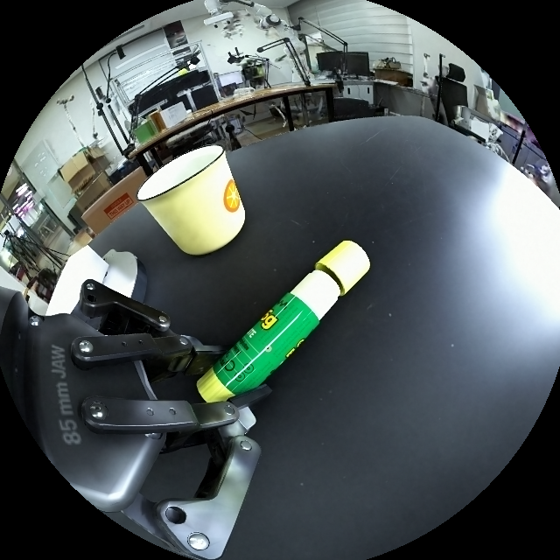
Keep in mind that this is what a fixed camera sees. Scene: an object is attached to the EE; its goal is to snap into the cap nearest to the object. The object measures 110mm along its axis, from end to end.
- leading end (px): (326, 282)
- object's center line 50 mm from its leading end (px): (276, 335)
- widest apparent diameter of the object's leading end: 35 px
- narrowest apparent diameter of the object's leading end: 14 px
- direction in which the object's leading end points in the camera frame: [0.69, -0.68, 0.24]
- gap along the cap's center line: 3.7 mm
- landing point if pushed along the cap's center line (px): (330, 279)
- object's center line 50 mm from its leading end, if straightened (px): (271, 329)
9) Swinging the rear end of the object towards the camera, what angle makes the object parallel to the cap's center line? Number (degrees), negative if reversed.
-1
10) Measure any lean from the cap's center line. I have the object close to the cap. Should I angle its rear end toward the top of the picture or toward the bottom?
Top
